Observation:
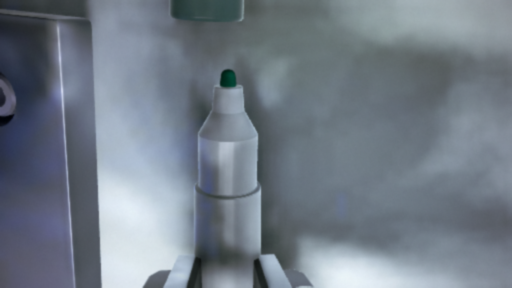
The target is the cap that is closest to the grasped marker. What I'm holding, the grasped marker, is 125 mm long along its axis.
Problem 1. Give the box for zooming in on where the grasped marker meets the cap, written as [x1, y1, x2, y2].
[90, 0, 330, 240]
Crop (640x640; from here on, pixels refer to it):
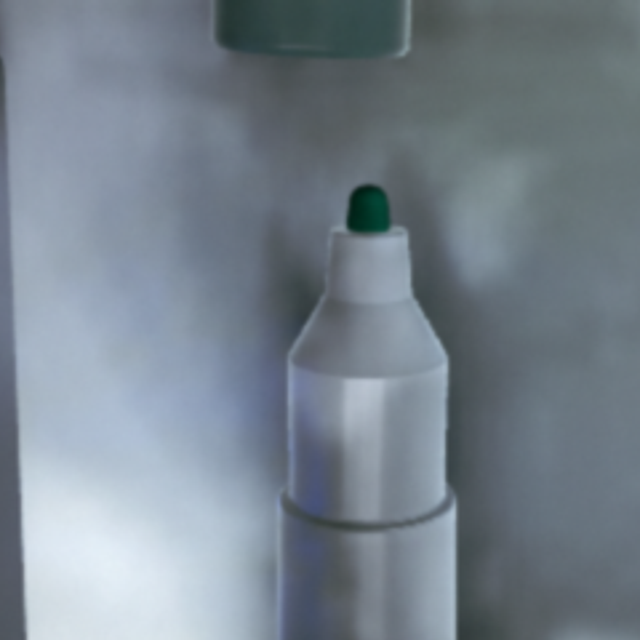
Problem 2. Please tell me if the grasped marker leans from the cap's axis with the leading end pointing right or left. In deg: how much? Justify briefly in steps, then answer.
Leading end at [368, 185]
30 mm back along its center line: [367, 493]
If it were straight, that would be at [358, 487]
The difference has a component of 8.4 px right
At about 10.2 px/mm, that's 8.4 / 10.2 = 0.8 mm
Its tail end leans asin(0.8 / 30) = 2° that way, so its leading end points left
So: 2° left
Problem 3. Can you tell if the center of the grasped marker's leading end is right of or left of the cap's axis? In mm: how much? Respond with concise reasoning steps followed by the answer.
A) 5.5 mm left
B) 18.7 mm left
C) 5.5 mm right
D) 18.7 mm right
Leading end at [368, 185], cap at [310, 49]
Gap along the axis ≈ 11.7 mm
Pushed straight in, it lands at [373, 52]
Its miss has a component of 62.8 px right
Scale that way ≈ 11.49 px/mm
Offset = 62.8 / 11.49 = 5.5 mm
So: C
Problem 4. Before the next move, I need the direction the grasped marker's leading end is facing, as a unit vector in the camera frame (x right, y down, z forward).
[0.02, -0.96, -0.29]
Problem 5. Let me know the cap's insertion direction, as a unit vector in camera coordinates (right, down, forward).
[0.05, -0.94, -0.33]
